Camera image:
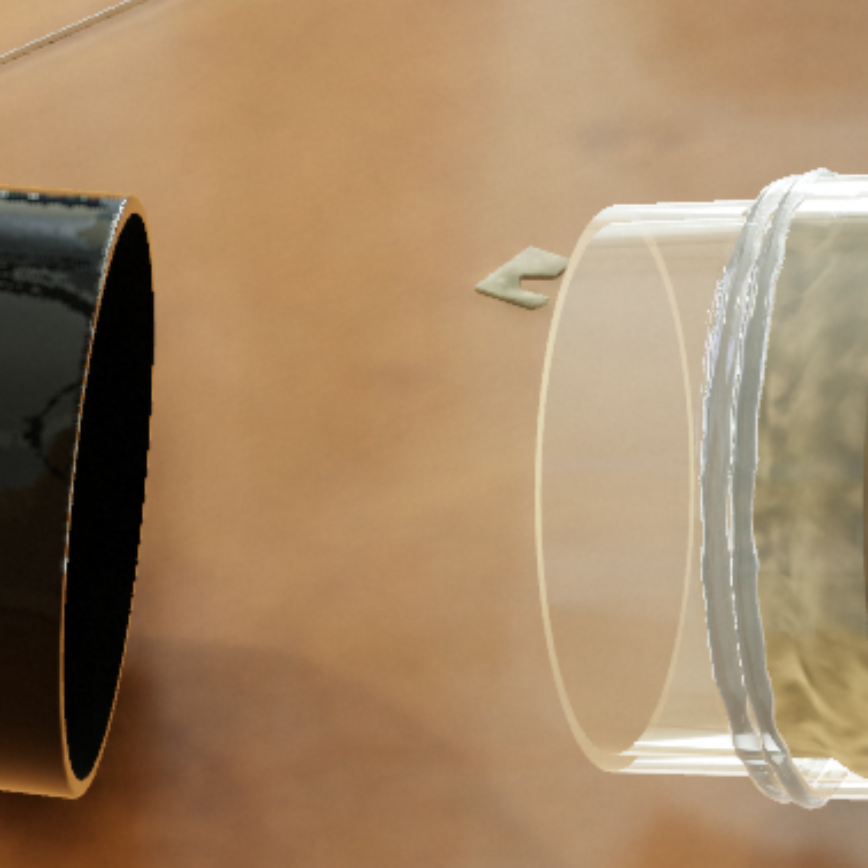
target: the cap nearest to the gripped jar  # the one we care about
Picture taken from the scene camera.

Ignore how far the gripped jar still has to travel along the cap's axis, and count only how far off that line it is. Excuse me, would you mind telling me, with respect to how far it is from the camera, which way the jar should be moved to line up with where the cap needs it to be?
Farther from the camera
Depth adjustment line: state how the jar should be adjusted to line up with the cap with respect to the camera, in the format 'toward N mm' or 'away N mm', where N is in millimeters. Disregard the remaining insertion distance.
away 2.5 mm
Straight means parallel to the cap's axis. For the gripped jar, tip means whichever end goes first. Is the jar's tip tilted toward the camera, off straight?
No.
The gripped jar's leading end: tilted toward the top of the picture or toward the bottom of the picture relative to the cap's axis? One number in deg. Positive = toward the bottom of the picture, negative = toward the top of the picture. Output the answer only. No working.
+5
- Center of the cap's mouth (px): (110, 498)
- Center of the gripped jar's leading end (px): (620, 490)
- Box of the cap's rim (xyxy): [63, 213, 153, 783]
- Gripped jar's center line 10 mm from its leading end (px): (760, 489)
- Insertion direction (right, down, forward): [-0.98, -0.10, 0.15]
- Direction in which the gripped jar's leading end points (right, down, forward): [-0.90, -0.03, 0.44]
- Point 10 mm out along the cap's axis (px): (246, 511)
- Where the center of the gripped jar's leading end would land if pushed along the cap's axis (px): (111, 442)
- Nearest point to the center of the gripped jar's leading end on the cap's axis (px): (613, 546)
